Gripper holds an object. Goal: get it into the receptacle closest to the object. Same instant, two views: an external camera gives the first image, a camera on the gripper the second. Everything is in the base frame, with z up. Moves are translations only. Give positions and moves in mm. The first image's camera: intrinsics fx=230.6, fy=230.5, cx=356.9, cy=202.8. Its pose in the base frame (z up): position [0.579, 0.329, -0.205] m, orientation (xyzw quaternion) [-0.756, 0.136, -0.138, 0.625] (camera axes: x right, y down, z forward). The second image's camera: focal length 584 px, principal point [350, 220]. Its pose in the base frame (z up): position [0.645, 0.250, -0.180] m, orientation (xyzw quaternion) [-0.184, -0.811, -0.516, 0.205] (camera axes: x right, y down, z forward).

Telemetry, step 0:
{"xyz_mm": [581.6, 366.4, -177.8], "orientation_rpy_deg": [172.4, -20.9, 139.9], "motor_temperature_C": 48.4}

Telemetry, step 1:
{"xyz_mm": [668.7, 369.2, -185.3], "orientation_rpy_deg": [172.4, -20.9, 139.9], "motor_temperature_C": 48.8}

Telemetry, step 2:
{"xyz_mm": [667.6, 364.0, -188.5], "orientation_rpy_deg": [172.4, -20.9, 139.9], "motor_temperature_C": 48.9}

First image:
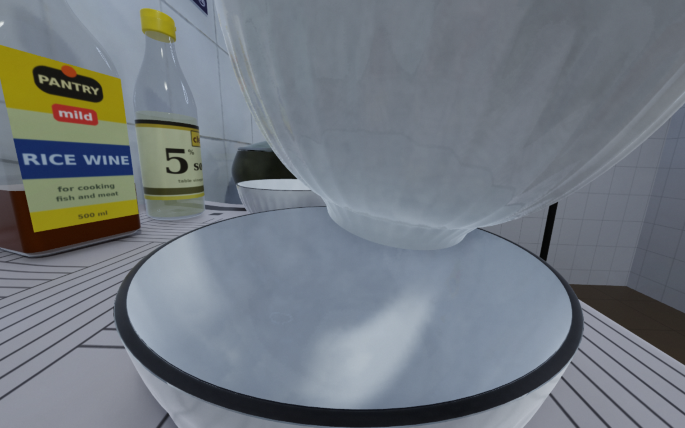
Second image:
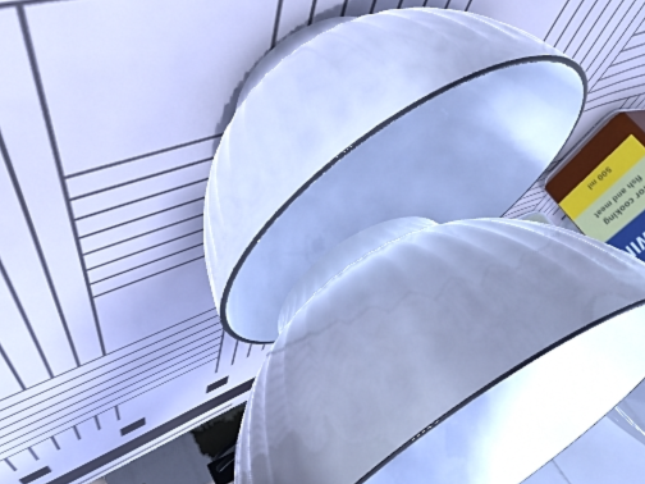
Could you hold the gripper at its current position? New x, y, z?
[667.6, 364.0, -188.5]

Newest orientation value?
[172.4, -20.9, 139.9]

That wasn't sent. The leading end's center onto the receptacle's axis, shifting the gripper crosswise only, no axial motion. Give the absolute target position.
[647.5, 356.8, -188.5]
